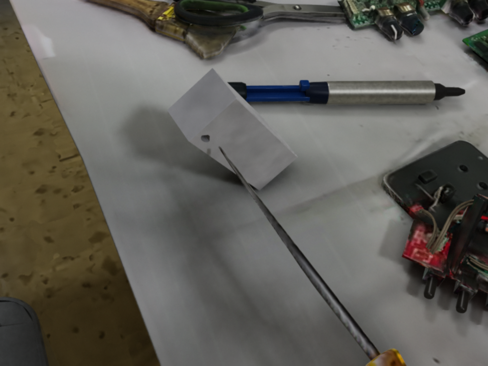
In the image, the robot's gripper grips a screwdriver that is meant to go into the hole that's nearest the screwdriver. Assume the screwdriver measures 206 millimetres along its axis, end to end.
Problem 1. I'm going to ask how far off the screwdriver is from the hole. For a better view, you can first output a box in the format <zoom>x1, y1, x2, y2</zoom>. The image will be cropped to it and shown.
<zoom>160, 90, 260, 190</zoom>
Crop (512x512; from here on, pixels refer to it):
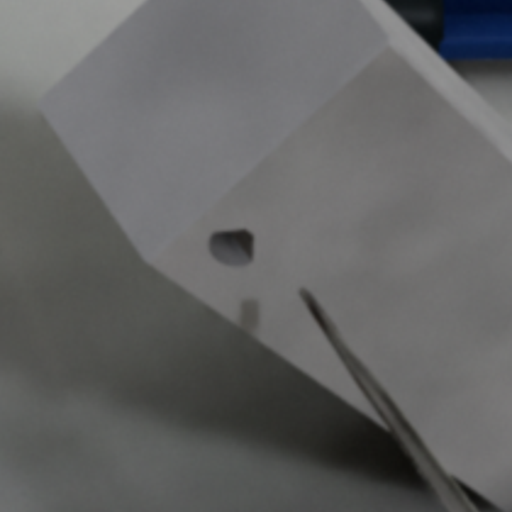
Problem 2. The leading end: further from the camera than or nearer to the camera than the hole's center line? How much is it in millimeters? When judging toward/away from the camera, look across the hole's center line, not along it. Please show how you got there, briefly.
Leading end at (303, 292), hole at (233, 246)
Gap along the axis ≈ 8.7 mm
Pushed straight in, it lands at (262, 236)
Its miss has a component of 8.0 px further from the camera
Scale that way ≈ 5.81 px/mm
Offset = 8.0 / 5.81 = 1.4 mm
=> 1.4 mm further
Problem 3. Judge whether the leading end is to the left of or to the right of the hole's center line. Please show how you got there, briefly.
Leading end at (303, 292), hole at (233, 246)
Gap along the axis ≈ 8.7 mm
Pushed straight in, it lands at (262, 236)
Its miss has a component of 29.3 px to the right
Scale that way ≈ 9.74 px/mm
Offset = 29.3 / 9.74 = 3.0 mm
=> right
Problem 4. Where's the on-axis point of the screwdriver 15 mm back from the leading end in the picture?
(378, 397)
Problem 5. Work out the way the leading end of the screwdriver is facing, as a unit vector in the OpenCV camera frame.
[-0.52, -0.72, 0.46]
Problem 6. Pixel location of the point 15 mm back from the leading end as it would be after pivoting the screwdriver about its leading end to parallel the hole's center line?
(377, 393)
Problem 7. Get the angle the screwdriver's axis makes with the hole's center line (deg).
3
